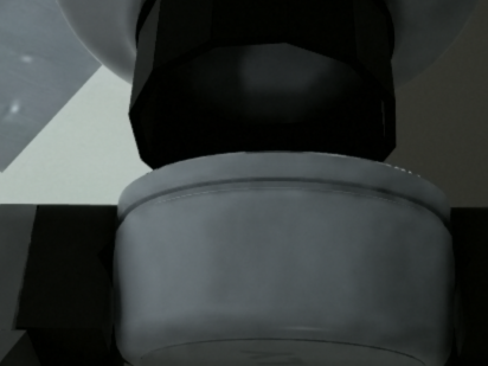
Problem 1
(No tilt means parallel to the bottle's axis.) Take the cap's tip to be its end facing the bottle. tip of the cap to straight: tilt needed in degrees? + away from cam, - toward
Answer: +19°
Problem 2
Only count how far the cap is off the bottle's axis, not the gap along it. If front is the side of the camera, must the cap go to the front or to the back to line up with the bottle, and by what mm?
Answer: To the front, 2.7 mm.
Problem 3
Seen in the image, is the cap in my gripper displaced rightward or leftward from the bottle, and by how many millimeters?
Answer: Rightward, 2.5 mm
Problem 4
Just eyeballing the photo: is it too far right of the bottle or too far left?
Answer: It's too far right.
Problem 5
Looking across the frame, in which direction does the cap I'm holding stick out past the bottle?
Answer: To the right.
